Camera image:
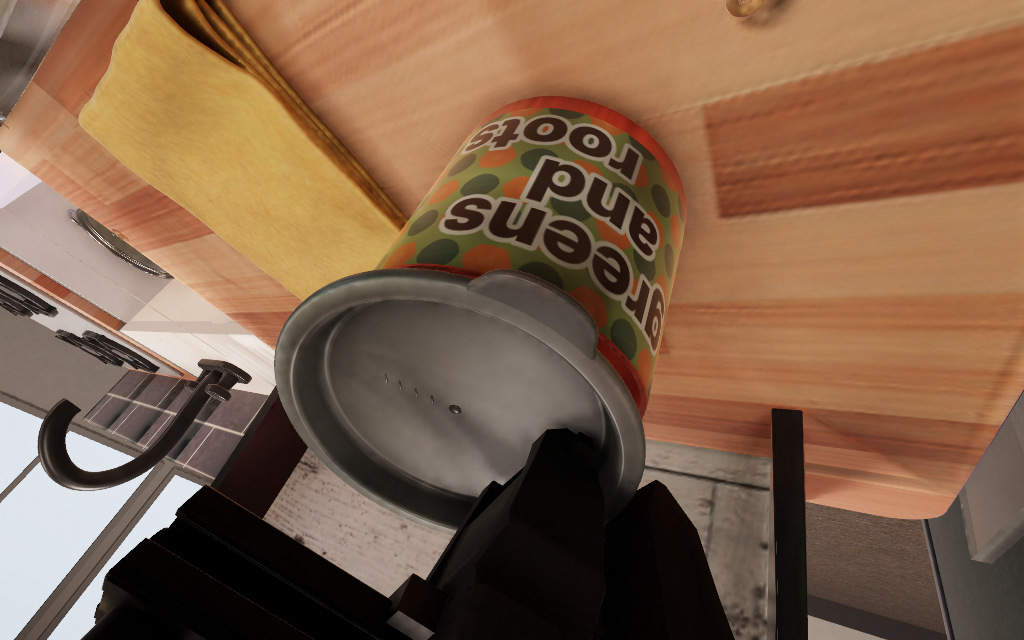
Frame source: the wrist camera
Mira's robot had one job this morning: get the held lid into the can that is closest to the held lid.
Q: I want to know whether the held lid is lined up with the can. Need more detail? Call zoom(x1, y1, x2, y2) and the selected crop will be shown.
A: zoom(260, 0, 880, 620)
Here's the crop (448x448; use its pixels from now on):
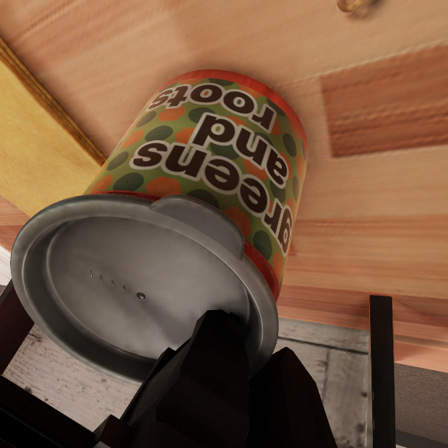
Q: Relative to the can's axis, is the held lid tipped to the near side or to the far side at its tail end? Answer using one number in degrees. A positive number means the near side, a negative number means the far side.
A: 21
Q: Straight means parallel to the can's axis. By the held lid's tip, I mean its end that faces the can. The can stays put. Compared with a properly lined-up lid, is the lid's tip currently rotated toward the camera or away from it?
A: The tip is rotated 21° away from the camera.
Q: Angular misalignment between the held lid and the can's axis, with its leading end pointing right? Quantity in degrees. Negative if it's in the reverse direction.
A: -1
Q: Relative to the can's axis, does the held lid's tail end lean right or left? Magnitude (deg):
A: Right, 1 degree
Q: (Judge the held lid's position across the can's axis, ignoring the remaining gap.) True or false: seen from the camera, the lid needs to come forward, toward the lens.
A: False
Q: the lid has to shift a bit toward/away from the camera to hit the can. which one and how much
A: away, 5 mm
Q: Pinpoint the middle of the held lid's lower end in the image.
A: (144, 298)
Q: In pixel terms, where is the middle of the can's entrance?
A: (168, 267)
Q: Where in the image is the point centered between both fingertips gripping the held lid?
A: (231, 355)
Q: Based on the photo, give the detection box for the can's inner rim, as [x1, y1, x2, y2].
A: [74, 194, 275, 316]
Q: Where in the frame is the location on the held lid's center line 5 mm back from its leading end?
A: (138, 312)
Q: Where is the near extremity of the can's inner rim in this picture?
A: (195, 213)
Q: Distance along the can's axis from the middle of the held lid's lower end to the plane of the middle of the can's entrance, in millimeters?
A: 13 mm
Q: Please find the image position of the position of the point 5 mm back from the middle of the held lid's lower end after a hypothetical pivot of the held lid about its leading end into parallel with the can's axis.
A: (136, 315)
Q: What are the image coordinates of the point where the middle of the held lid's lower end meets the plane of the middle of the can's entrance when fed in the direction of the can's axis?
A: (163, 256)
